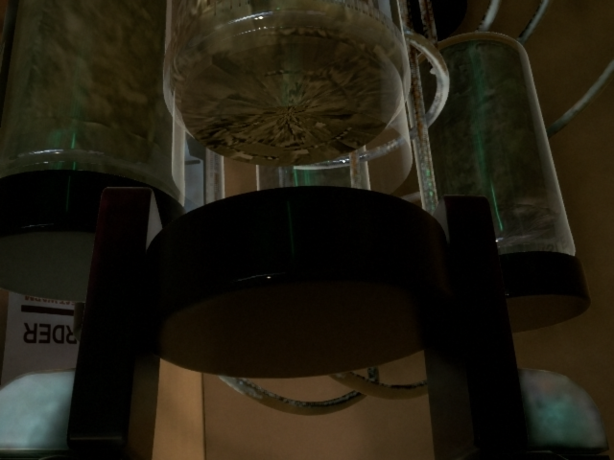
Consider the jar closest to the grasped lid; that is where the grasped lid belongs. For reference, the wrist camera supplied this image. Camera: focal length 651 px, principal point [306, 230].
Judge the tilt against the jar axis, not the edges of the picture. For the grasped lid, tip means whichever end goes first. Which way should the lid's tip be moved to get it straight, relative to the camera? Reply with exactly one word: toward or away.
toward
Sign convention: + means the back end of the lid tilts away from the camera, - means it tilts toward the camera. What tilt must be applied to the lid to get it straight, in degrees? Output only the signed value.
+4
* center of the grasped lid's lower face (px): [297, 261]
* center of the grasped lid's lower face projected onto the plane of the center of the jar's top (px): [287, 107]
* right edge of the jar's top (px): [396, 107]
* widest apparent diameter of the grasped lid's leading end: 301 px
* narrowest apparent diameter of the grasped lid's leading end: 128 px
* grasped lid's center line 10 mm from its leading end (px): [301, 323]
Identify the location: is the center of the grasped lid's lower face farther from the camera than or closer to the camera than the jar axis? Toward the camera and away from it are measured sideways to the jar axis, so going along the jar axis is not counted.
closer
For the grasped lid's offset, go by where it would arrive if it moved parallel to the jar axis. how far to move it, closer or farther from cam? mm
farther, 2.1 mm
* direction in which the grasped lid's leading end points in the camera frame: [-0.07, -0.89, 0.46]
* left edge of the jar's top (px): [181, 120]
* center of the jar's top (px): [289, 114]
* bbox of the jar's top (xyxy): [180, 42, 395, 166]
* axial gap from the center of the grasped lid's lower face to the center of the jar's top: 28.2 mm
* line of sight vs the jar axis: 56 deg
